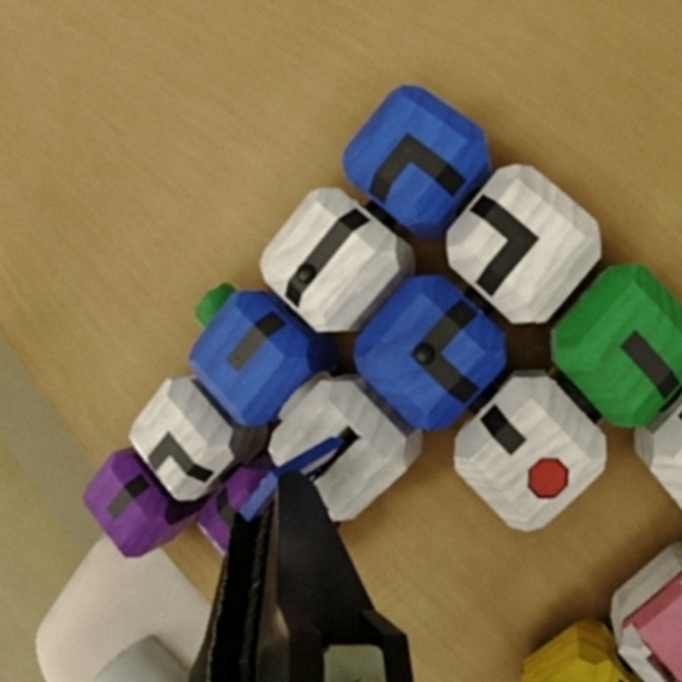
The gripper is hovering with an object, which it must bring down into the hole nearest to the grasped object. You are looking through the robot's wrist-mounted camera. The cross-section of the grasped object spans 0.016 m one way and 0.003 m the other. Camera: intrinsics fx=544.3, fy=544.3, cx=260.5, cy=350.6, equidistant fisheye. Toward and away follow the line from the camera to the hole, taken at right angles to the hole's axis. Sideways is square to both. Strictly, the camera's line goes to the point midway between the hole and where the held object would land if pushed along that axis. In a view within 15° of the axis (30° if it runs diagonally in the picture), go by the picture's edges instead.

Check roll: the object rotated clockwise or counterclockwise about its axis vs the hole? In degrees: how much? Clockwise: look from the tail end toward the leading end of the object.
2.0 degrees counterclockwise
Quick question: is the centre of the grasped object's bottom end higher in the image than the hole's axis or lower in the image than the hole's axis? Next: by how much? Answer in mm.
0.1 mm higher
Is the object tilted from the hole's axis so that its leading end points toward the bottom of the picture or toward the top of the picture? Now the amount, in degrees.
0.1 degrees up
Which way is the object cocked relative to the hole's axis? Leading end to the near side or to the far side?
near side
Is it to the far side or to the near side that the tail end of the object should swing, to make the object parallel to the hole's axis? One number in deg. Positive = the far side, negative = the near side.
-19.5
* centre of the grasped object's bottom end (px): [326, 457]
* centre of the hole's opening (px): [329, 455]
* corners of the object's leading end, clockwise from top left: [339, 433], [345, 440], [313, 478], [307, 472]
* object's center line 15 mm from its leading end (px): [282, 483]
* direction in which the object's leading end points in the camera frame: [0.68, -0.23, 0.70]
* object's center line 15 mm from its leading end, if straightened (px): [299, 473]
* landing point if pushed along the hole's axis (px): [331, 454]
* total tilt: 19.5 degrees
